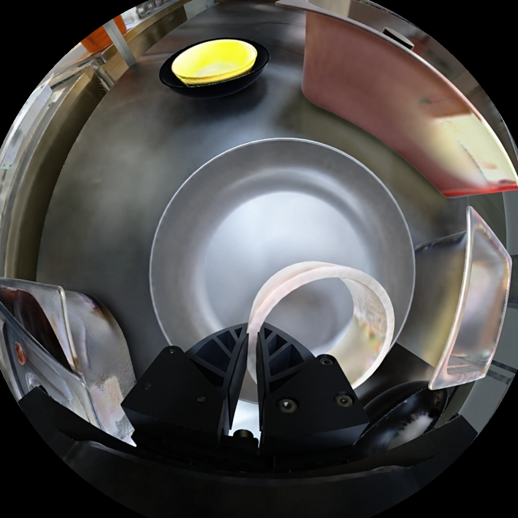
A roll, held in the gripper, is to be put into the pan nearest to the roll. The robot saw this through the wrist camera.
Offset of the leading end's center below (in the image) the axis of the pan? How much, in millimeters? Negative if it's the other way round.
31.3
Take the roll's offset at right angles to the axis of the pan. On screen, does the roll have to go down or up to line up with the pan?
Up
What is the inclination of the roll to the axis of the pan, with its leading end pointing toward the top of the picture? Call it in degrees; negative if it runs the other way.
3.3
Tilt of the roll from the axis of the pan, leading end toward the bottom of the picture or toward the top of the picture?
Up
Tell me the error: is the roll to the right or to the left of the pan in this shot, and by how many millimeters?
To the right, 7.2 millimeters
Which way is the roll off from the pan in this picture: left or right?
right
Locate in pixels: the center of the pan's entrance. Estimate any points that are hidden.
(299, 277)
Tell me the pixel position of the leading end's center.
(308, 318)
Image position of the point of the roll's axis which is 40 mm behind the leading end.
(324, 340)
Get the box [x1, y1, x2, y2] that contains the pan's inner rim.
[151, 140, 413, 405]
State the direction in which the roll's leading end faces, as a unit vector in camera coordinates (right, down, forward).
[0.00, -0.03, 1.00]
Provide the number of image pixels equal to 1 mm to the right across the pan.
1.3
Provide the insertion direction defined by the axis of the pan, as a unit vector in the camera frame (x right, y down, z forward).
[-0.01, 0.02, 1.00]
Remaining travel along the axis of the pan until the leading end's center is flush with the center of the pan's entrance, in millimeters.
Can't tell exactly from nearly end-on: roughly 2 to 18 mm. A side view would help.
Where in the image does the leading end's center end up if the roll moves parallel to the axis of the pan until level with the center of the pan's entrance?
(306, 316)
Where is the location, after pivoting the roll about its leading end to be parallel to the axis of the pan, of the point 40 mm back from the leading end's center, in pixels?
(325, 336)
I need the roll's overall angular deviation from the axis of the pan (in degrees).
3.4°
